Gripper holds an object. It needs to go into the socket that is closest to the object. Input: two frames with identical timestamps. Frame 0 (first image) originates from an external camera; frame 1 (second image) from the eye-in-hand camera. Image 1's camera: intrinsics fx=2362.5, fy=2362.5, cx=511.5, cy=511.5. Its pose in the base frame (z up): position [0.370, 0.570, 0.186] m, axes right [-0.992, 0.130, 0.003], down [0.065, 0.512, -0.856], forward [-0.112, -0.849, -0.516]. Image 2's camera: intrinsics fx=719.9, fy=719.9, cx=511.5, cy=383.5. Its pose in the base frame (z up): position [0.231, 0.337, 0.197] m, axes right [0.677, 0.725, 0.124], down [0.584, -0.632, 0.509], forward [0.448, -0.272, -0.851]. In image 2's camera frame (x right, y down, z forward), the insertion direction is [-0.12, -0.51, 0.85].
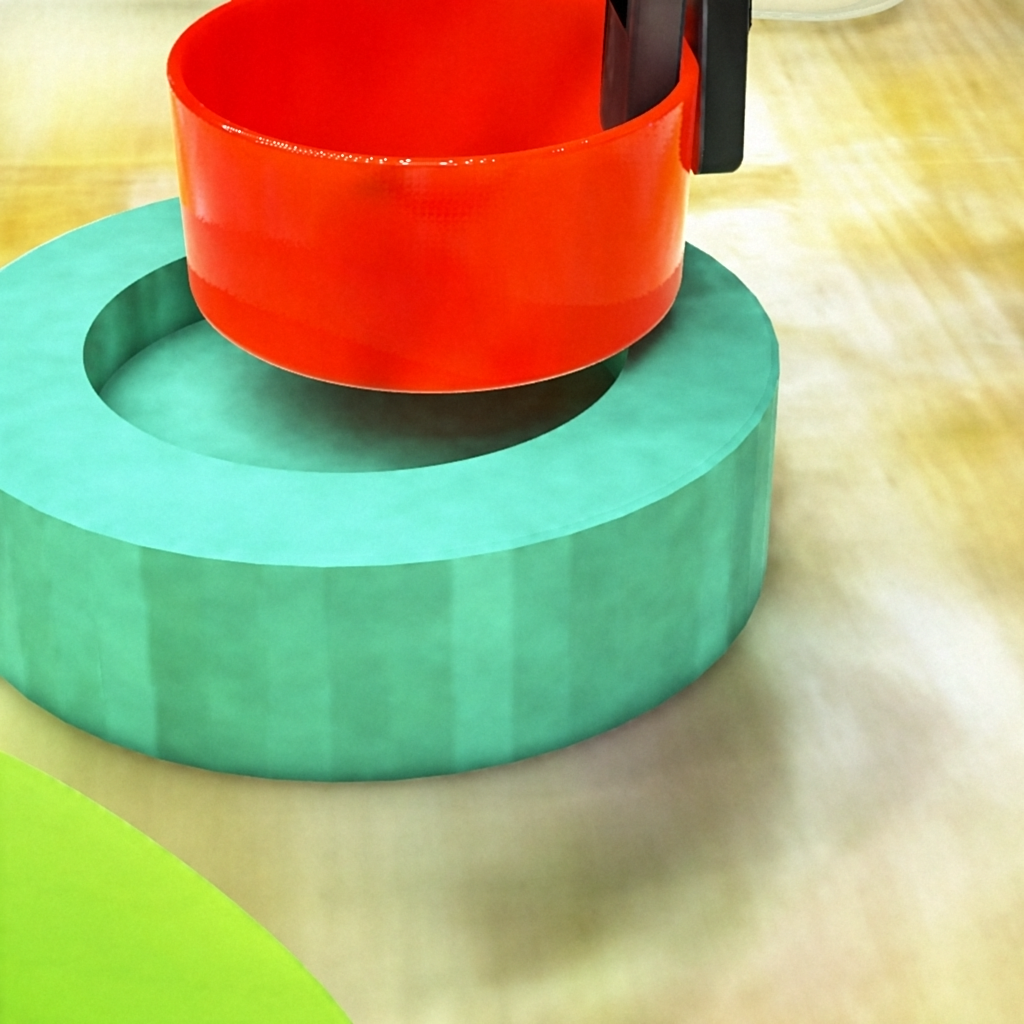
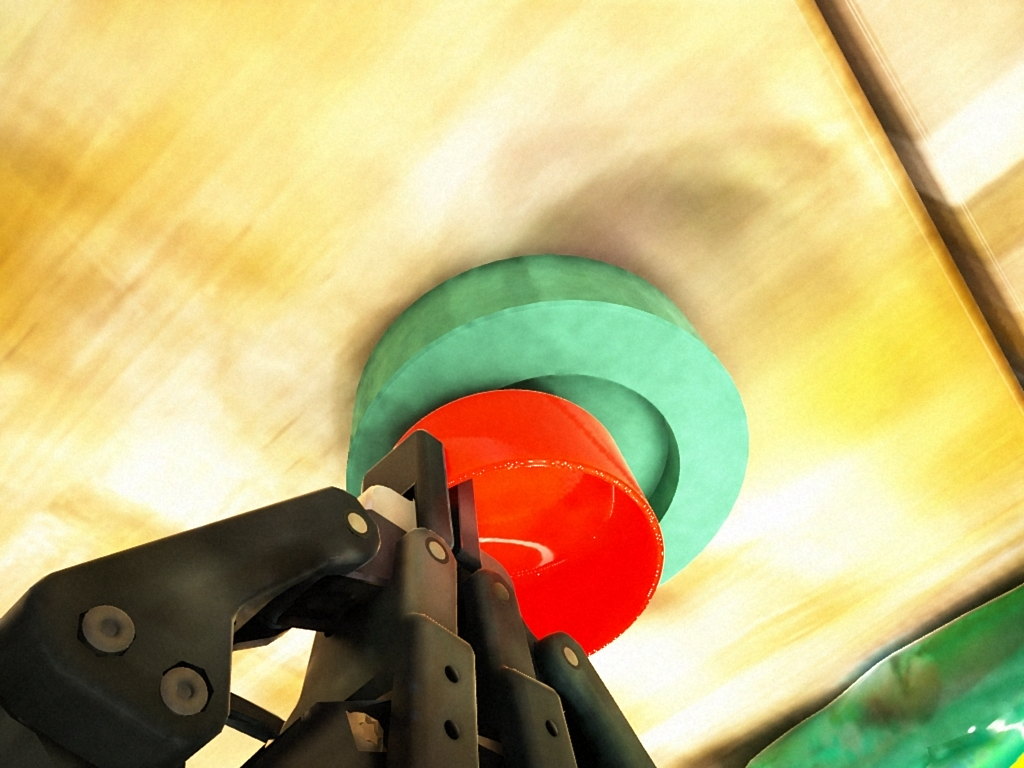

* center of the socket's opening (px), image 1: [357, 337]
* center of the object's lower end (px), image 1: [436, 278]
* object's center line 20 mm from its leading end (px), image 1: [434, 151]
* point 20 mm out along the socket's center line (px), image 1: [352, 207]
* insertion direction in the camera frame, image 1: [0.00, 0.86, 0.52]
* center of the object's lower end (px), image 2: [502, 493]
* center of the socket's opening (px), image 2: [553, 487]
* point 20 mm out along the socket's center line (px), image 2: [565, 533]
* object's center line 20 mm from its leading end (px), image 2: [512, 541]
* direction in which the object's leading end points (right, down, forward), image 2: [-0.15, -0.49, 0.86]
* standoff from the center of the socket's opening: 3.8 mm
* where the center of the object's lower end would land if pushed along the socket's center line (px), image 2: [500, 485]
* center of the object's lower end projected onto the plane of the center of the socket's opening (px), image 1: [436, 302]
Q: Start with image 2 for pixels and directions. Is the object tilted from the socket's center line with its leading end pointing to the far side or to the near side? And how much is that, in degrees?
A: 1 degree to the far side
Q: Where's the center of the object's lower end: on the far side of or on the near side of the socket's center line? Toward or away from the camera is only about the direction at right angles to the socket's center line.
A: near side
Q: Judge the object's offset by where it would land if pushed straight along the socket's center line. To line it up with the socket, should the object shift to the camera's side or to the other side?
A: the other side
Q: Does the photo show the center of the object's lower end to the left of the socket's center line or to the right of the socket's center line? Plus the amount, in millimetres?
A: 15.0 mm left
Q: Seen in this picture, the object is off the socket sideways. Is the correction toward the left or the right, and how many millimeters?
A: Toward the right, 15.0 mm
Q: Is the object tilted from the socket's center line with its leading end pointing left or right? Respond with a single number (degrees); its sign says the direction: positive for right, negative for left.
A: -1
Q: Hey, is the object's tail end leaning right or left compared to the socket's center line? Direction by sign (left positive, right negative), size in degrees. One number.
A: -1
